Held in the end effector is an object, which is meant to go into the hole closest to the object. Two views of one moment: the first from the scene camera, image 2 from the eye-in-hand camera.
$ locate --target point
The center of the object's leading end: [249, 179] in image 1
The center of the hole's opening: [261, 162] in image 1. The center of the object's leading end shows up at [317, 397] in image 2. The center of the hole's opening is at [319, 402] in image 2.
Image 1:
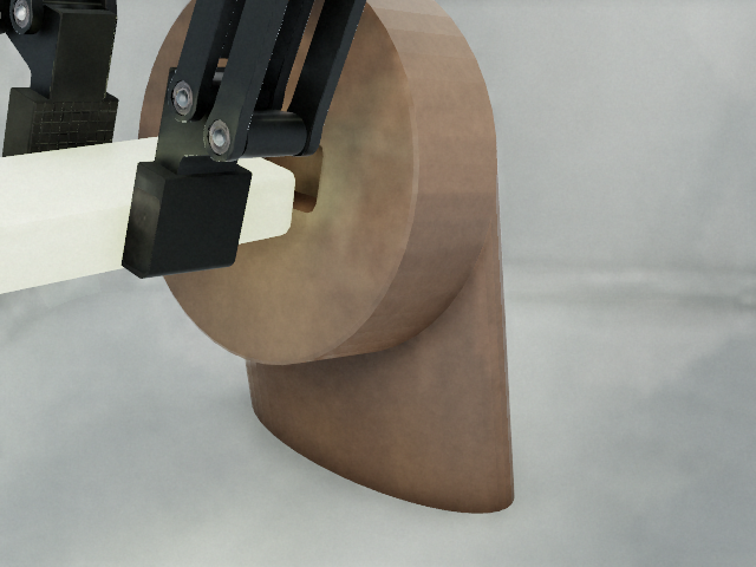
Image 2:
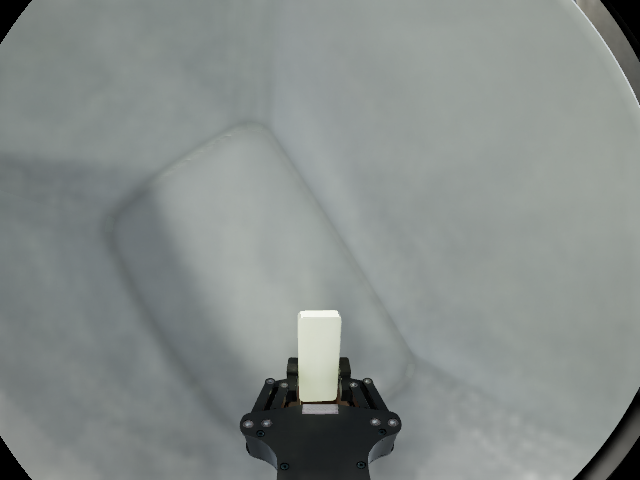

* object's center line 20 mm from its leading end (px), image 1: [162, 194]
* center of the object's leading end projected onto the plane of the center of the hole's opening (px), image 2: [317, 400]

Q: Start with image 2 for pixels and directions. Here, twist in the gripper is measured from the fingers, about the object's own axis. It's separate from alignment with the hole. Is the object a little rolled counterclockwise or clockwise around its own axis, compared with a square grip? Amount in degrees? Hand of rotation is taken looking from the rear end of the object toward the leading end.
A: 3 degrees counterclockwise

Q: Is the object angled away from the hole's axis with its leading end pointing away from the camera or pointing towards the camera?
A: towards
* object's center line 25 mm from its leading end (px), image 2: [318, 374]
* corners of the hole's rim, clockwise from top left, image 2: [299, 398], [336, 394], [340, 405], [301, 410]
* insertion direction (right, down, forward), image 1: [0.67, -0.06, 0.74]

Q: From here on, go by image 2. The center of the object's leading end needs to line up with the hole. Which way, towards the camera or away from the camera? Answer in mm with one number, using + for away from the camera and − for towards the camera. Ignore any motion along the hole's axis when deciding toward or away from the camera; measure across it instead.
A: -3
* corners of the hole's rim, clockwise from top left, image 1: [212, 113], [325, 144], [314, 215], [204, 179]

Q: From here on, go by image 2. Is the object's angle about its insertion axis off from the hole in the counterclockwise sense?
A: No.

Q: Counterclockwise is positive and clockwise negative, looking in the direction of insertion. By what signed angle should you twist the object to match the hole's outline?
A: +5°

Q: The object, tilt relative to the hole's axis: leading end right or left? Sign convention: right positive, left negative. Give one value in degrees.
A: -1

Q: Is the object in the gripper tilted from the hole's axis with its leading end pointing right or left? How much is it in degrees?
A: 1 degree left
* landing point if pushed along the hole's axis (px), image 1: [263, 179]
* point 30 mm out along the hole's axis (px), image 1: [135, 162]

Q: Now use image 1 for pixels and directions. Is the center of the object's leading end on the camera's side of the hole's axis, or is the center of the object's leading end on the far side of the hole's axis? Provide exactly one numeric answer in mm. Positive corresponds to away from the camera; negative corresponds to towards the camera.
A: -1

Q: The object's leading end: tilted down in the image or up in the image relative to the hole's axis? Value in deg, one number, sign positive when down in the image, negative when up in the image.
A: -7

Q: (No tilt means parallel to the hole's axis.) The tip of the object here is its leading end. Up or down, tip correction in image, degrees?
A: Down 7°

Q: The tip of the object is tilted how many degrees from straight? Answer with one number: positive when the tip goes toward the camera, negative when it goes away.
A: +4°

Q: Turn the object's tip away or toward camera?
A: away
